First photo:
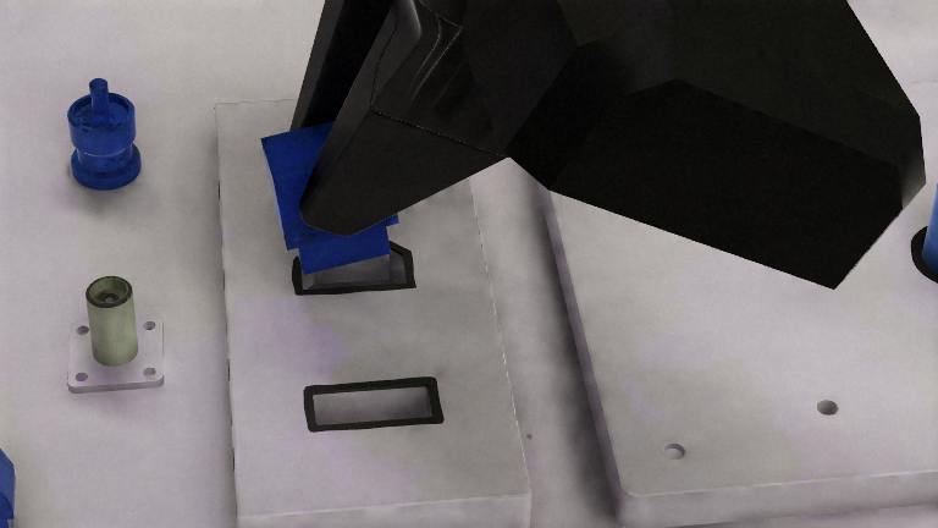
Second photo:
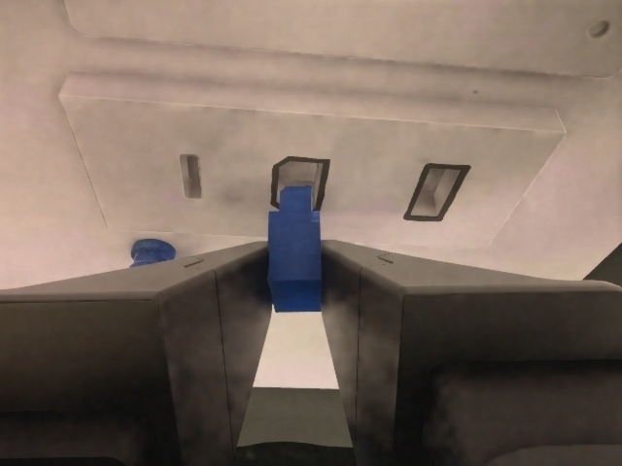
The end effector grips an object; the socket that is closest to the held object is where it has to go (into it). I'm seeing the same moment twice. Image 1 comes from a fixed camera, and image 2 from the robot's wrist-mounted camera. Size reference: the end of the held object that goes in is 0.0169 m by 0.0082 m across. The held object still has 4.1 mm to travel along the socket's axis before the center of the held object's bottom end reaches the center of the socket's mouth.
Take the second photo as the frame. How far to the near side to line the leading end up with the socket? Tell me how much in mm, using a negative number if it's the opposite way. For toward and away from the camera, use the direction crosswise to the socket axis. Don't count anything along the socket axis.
1.7

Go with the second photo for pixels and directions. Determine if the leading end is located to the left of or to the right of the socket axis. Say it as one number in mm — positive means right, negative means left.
-0.3

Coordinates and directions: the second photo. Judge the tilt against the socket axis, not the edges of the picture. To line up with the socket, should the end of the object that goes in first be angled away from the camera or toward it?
away

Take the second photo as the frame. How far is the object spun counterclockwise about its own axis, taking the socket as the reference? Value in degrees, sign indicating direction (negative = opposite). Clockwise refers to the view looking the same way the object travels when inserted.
8

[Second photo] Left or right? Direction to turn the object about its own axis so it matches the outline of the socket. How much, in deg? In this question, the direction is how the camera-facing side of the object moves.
8° right
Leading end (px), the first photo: (343, 250)
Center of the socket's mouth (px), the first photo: (352, 267)
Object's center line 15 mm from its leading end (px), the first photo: (331, 191)
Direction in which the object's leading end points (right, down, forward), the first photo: [0.10, 0.73, 0.67]
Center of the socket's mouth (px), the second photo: (298, 187)
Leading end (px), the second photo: (297, 203)
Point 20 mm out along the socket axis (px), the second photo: (297, 250)
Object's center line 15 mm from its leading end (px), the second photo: (296, 254)
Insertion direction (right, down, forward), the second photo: [-0.01, -0.81, 0.58]
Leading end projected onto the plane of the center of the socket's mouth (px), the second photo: (297, 191)
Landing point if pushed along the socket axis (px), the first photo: (343, 267)

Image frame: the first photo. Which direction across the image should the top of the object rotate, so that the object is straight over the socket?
Right
